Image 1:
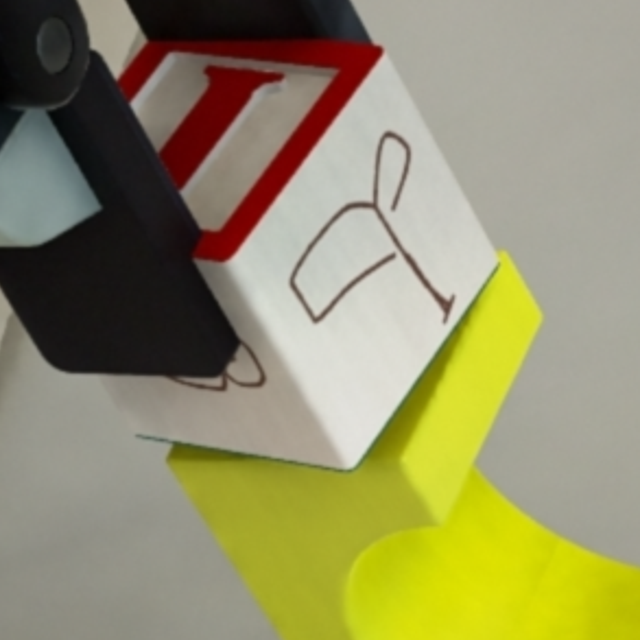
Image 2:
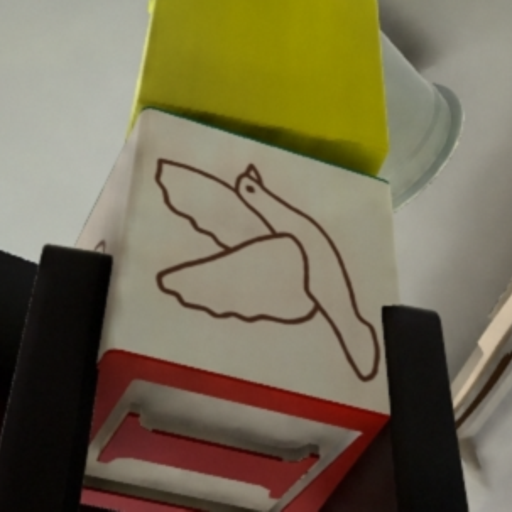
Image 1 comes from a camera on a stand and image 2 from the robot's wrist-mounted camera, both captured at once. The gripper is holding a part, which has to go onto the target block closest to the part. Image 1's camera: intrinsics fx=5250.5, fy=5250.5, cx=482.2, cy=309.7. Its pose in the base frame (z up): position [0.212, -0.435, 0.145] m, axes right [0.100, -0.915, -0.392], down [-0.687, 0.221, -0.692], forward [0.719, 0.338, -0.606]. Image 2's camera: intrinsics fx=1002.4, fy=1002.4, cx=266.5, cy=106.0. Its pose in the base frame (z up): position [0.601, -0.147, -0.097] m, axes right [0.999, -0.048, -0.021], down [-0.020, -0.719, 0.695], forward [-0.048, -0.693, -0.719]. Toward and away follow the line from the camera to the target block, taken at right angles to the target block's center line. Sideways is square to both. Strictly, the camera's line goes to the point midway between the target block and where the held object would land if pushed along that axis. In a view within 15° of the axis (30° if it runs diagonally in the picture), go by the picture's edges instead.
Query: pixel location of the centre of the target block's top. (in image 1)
[334, 353]

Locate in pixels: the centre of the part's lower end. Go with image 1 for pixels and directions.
[317, 348]

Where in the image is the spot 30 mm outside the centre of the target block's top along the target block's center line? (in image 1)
[209, 142]

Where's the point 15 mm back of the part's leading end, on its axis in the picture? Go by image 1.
[255, 244]

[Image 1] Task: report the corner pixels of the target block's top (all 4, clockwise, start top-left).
[270, 251], [509, 247], [401, 460], [158, 459]

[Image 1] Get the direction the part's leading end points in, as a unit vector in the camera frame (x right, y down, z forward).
[0.39, 0.70, 0.61]

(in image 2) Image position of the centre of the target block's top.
[237, 209]

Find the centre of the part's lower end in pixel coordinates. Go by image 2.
[222, 222]

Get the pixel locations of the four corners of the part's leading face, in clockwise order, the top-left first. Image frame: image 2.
[144, 102], [393, 181], [284, 316], [67, 259]

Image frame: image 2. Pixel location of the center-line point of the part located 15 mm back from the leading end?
[215, 330]

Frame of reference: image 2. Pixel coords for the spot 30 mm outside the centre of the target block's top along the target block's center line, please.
[225, 440]

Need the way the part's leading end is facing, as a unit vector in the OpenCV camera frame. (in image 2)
[0.02, -0.70, 0.72]

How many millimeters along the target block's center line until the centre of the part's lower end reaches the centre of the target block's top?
2.5 mm

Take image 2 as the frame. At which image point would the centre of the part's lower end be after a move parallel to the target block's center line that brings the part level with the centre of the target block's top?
[223, 206]

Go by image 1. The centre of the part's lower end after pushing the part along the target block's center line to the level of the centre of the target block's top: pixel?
[327, 365]

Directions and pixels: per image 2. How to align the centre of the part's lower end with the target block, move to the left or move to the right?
Right

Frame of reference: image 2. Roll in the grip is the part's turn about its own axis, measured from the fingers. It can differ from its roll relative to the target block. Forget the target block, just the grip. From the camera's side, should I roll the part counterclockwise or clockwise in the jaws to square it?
counterclockwise

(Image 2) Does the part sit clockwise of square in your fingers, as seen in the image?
Yes

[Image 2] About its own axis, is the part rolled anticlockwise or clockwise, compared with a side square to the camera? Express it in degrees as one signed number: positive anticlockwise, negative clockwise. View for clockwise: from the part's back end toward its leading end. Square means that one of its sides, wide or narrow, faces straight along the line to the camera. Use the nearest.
-20

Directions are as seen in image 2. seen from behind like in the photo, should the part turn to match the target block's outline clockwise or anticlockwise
anticlockwise

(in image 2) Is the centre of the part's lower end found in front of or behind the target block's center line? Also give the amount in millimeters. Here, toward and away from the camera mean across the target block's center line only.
0.4 mm in front
